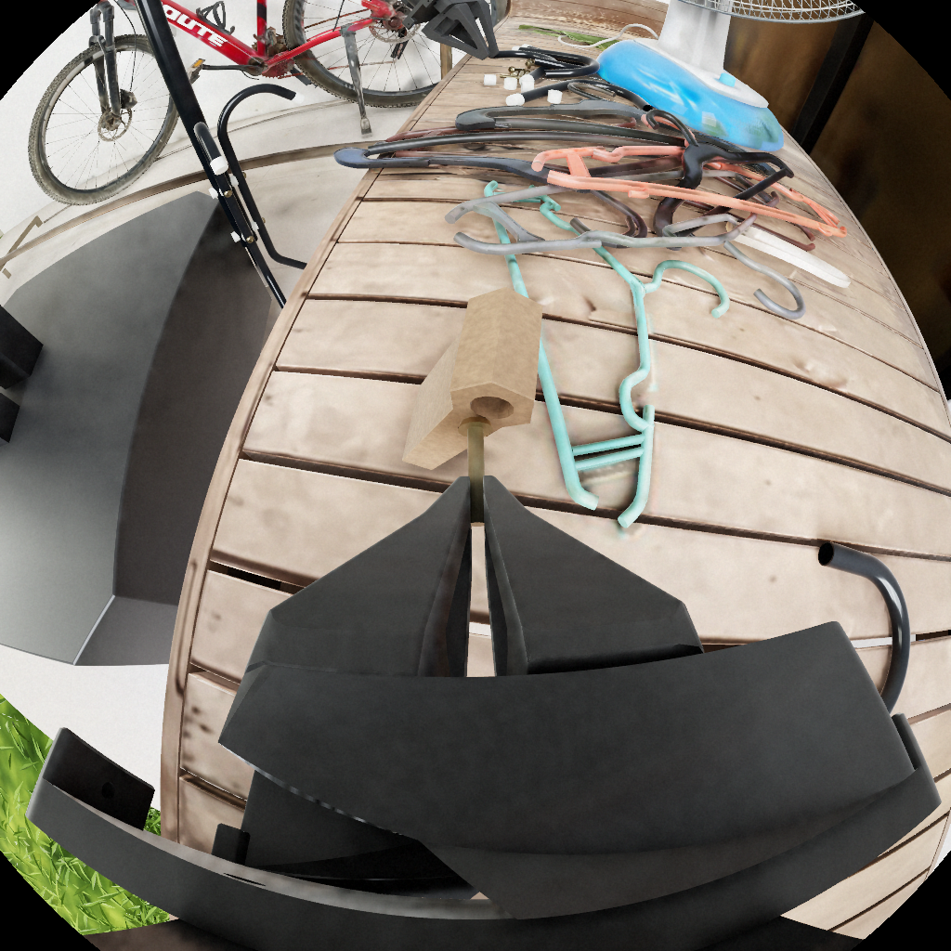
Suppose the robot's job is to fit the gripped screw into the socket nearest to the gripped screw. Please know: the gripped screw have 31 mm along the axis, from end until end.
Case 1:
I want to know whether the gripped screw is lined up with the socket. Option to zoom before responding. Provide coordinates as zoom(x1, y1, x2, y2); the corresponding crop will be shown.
zoom(360, 320, 580, 540)
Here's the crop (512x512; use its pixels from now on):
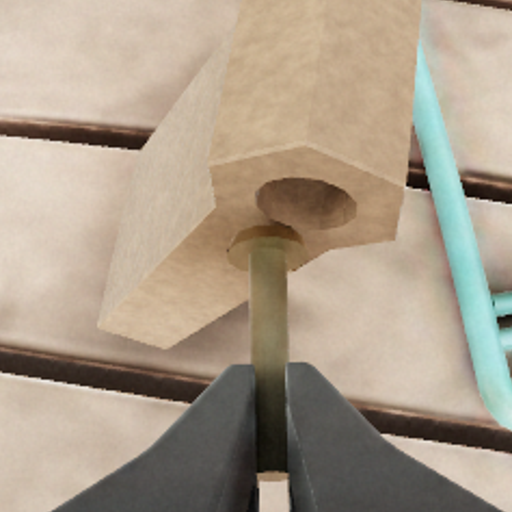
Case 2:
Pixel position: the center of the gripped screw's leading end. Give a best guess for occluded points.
[267, 235]
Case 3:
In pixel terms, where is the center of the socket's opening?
[306, 204]
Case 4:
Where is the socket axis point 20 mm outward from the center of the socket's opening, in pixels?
[282, 362]
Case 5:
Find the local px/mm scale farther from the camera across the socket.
4.1
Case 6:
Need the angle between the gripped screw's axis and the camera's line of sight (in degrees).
62°
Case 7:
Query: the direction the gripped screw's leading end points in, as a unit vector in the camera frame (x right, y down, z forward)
[-0.02, -0.93, 0.36]
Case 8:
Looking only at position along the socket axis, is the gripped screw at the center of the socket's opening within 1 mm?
Yes
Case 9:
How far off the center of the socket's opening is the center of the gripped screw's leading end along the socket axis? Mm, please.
0.7 mm
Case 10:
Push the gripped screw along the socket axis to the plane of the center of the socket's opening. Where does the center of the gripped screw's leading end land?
[268, 230]
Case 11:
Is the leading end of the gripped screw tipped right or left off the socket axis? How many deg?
Left, 9°
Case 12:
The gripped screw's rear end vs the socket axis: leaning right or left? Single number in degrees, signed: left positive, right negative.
-9
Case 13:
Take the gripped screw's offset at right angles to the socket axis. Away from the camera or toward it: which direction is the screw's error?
Away from the camera.
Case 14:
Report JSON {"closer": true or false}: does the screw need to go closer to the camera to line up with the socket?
{"closer": true}
